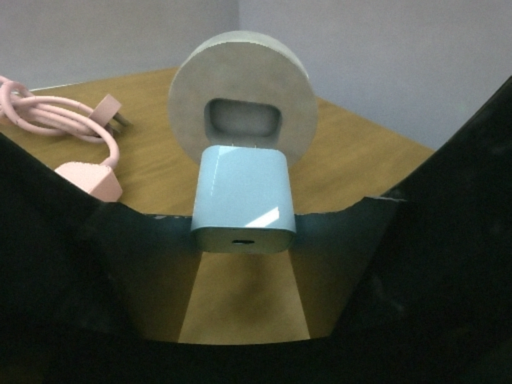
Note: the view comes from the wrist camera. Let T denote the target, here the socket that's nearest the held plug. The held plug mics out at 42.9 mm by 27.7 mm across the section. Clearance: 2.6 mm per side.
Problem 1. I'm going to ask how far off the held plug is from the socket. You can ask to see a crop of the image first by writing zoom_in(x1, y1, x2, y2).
zoom_in(130, 70, 370, 310)
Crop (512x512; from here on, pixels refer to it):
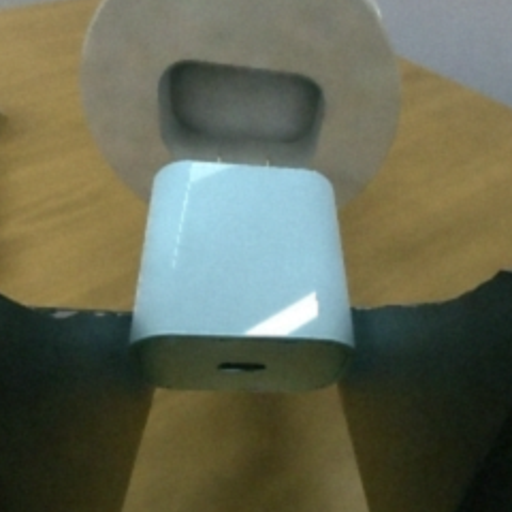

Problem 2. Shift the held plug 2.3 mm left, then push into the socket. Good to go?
Not yet. Swing the held plug's rear end 5.0° left and 9.5° to the near side, pivoting on its leading end. Then make that move, and push it straight in.

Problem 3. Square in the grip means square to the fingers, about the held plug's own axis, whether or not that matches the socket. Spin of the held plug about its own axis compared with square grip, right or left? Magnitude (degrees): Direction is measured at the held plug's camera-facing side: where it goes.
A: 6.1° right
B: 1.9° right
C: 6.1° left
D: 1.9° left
A

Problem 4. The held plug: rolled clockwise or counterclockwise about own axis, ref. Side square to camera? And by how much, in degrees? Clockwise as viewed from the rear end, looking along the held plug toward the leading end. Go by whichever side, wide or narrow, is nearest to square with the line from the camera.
Clockwise, 4.7°
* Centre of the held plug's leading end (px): (243, 160)
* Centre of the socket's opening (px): (240, 121)
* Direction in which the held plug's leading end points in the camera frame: [-0.03, -0.82, 0.57]
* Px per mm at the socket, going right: 3.4
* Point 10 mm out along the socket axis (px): (237, 139)
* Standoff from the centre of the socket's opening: 19.6 mm
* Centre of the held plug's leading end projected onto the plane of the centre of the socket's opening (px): (248, 123)
